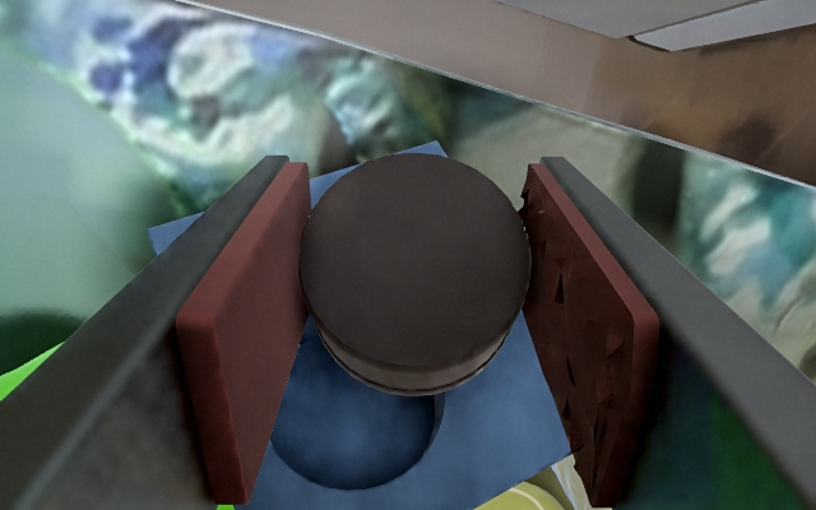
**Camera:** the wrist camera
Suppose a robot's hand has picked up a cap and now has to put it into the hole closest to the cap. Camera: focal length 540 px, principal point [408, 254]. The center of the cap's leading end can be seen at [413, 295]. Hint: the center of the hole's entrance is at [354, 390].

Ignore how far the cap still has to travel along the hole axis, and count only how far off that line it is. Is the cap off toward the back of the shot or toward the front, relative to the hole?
Toward the back

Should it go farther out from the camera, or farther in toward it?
Farther in toward the camera, 13 mm.

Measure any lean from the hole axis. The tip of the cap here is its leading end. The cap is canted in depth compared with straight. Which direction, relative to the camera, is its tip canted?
Away from the camera

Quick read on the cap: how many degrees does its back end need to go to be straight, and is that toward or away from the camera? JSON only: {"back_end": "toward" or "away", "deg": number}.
{"back_end": "away", "deg": 8.8}

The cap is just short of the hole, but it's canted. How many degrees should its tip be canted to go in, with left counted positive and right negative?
+5.2°

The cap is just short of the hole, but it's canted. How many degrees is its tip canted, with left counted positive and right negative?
-5.2°
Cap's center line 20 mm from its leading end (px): [414, 249]
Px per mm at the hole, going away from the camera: 5.4
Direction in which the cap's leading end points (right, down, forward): [0.00, 0.38, 0.93]

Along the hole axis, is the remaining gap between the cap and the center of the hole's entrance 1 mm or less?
No
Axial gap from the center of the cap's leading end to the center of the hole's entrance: 18 mm
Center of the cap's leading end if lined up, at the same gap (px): [357, 357]
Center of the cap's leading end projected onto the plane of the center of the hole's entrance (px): [401, 334]
